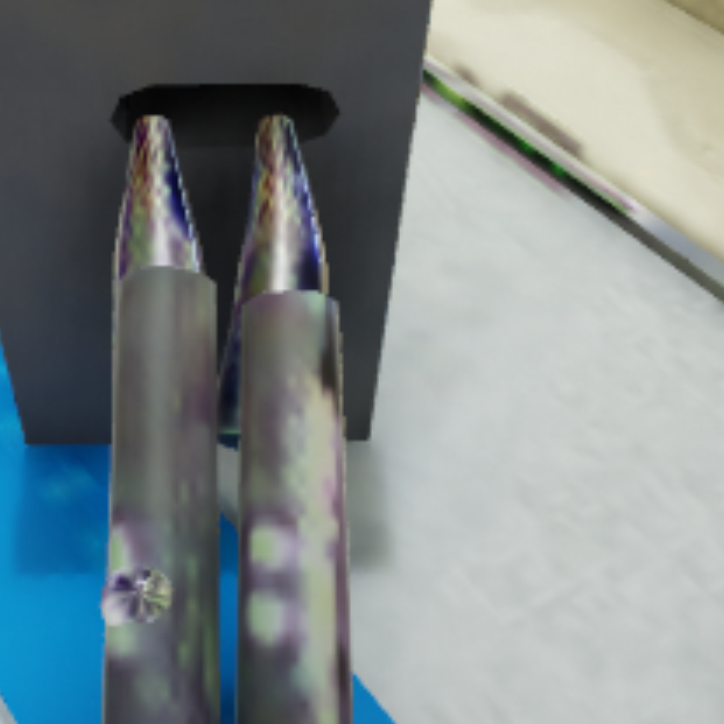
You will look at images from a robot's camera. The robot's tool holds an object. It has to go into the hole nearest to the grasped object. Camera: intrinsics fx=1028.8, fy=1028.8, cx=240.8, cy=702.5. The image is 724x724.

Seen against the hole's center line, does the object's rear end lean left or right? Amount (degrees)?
Left, 0.7°
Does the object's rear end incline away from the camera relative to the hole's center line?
Yes
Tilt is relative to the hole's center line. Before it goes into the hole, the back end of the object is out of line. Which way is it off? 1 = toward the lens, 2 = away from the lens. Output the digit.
2
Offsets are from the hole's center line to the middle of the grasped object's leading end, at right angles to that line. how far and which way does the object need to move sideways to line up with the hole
0.8 mm right
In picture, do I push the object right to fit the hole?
Yes
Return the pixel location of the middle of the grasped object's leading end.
(214, 117)
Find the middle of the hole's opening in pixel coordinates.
(224, 117)
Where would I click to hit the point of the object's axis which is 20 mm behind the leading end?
(214, 339)
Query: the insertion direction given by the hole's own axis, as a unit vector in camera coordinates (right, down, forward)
[-0.02, -0.85, 0.52]
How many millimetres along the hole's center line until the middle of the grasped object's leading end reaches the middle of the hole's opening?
0.8 mm
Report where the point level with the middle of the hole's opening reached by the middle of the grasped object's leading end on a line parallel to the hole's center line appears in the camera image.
(214, 112)
